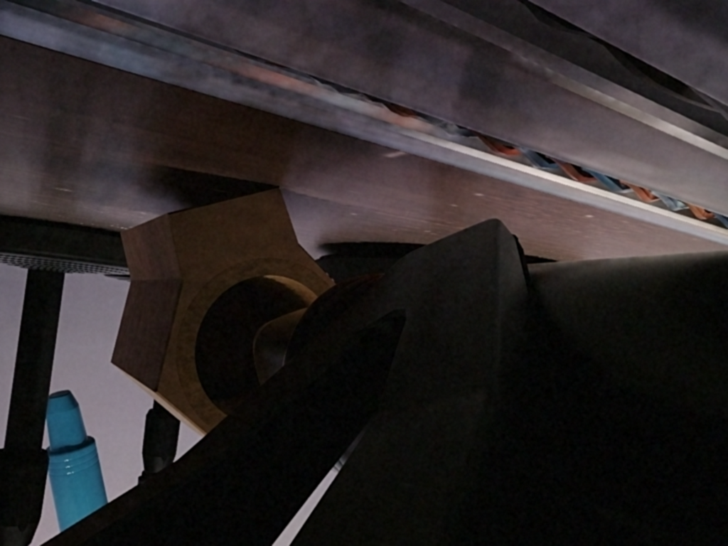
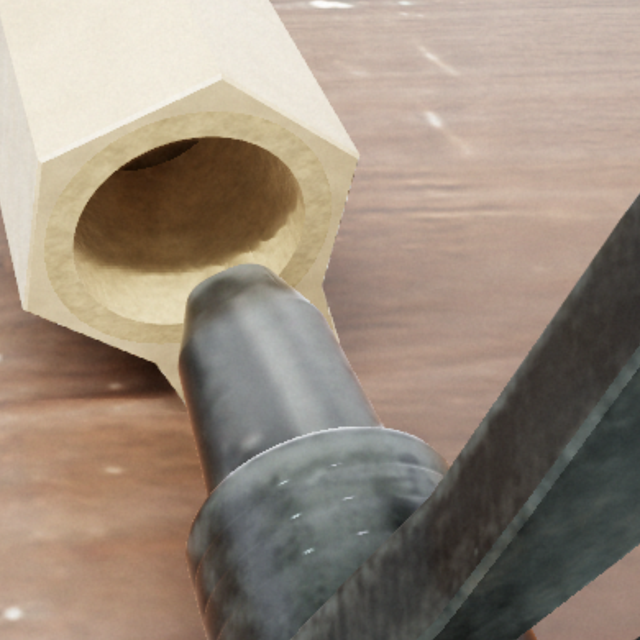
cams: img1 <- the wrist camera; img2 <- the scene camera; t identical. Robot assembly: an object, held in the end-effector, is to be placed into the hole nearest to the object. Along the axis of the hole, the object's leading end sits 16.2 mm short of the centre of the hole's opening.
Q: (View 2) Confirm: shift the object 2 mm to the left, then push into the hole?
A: Yes. It's already straight, so go ahead.

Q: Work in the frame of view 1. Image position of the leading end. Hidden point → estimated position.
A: [285, 356]

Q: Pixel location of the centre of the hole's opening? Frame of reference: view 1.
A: [269, 350]

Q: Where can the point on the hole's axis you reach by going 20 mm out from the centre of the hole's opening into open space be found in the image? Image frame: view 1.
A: [304, 358]

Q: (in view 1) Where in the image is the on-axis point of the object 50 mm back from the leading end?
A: [421, 384]

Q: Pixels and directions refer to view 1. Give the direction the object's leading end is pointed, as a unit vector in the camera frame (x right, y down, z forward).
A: [-0.49, 0.03, 0.87]

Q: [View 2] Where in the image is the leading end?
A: [238, 307]

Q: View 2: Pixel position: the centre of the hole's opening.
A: [190, 235]

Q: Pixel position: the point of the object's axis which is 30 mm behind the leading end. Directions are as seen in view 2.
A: [304, 479]

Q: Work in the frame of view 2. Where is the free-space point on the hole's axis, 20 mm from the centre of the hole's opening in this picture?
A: [227, 329]

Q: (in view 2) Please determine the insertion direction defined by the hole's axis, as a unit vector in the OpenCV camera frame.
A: [-0.24, -0.64, 0.73]

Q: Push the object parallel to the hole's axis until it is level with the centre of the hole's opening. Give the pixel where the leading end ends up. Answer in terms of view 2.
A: [208, 233]

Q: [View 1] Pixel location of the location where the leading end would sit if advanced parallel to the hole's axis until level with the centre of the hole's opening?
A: [258, 349]
